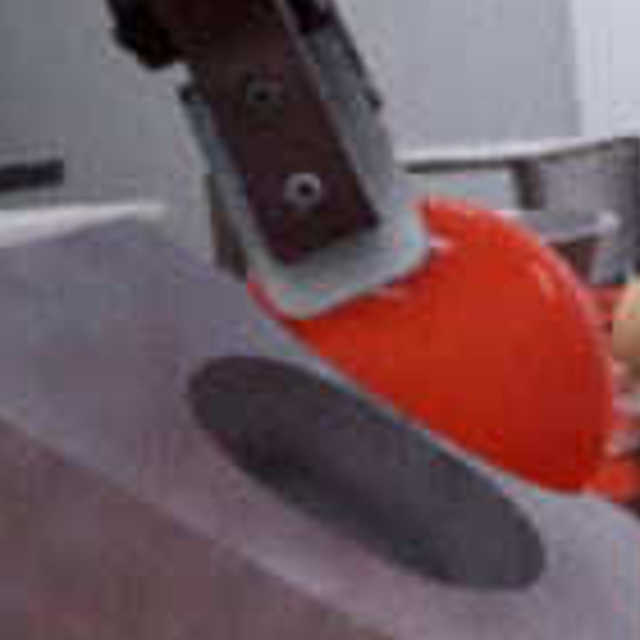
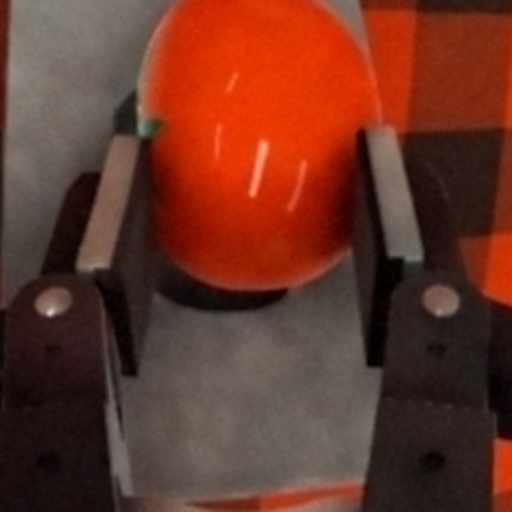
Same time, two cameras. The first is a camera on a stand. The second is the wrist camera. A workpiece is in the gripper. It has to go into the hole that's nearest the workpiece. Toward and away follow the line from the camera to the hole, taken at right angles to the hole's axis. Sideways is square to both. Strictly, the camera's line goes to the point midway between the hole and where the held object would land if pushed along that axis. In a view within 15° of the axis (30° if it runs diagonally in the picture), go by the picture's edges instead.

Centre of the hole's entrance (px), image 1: [375, 471]
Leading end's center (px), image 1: [418, 388]
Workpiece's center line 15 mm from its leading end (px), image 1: [475, 307]
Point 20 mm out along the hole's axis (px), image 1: [444, 366]
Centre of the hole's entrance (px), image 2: [223, 164]
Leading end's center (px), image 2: [254, 136]
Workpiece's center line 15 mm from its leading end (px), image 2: [267, 95]
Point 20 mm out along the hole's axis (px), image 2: [251, 118]
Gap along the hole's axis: 15.6 mm
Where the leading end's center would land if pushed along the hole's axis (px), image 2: [233, 170]
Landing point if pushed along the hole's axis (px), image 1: [364, 470]
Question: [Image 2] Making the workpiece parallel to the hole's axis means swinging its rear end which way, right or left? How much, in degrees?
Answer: 7.4° right
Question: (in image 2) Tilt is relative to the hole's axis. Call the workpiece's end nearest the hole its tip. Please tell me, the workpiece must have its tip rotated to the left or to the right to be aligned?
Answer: To the left.
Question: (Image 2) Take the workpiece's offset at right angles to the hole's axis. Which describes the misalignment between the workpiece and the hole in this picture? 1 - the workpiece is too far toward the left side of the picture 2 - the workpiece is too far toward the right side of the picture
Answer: 2
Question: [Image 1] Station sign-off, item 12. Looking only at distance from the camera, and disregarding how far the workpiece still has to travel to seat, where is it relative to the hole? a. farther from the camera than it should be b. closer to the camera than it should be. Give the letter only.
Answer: b
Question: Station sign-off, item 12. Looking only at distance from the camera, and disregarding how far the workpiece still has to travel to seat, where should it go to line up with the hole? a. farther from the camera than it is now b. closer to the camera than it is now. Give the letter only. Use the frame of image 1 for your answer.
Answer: a
